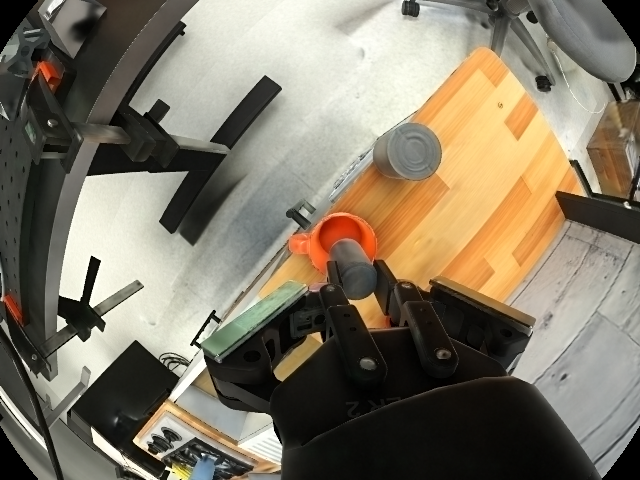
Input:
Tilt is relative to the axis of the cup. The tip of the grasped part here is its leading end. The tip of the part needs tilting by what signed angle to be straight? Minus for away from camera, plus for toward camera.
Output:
-2.4°

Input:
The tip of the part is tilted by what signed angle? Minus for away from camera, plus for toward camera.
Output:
+2.4°

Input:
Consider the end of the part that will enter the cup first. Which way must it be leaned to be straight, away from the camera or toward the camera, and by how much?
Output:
Away from the camera, 2.4°

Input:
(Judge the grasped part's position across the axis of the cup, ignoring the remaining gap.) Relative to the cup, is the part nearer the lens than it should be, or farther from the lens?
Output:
Farther

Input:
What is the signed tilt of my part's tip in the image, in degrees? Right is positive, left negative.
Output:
-4.1°

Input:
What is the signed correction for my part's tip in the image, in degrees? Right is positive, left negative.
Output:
4.1°

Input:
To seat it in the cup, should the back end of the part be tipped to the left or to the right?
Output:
left

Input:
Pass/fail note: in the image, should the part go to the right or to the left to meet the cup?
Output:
To the left

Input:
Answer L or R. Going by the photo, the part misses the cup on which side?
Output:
R

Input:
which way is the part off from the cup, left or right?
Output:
right
